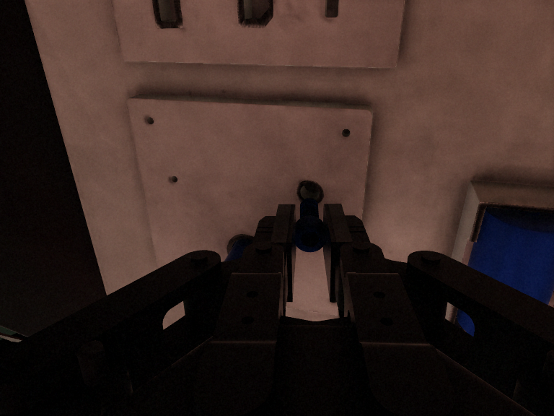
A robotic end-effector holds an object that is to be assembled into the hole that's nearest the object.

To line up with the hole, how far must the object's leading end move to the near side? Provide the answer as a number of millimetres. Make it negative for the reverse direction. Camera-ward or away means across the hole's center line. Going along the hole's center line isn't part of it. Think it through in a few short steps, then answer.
Leading end at (308, 205), hole at (309, 193)
Gap along the axis ≈ 4.2 mm
Pushed straight in, it lands at (310, 201)
Its miss has a component of 7.3 px to the far side
Scale that way ≈ 1.93 px/mm
Offset = 7.3 / 1.93 = 3.8 mm
Final answer: 3.8
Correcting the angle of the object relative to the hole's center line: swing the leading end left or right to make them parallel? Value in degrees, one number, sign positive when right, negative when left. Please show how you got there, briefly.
Leading end at (308, 205)
20 mm back along its center line: (309, 228)
If it were straight, that would be at (300, 227)
The difference has a component of 8.7 px right
At about 2.46 px/mm, that's 8.7 / 2.46 = 3.5 mm
Its rear end leans asin(3.5 / 20) = 10° that way, so its leading end points left
Final answer: 10
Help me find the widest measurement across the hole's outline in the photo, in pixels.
19
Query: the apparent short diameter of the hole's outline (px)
17
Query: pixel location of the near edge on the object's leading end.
(311, 197)
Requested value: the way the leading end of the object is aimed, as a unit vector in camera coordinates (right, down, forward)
[0.06, -0.48, 0.88]
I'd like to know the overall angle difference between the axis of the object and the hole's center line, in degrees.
11
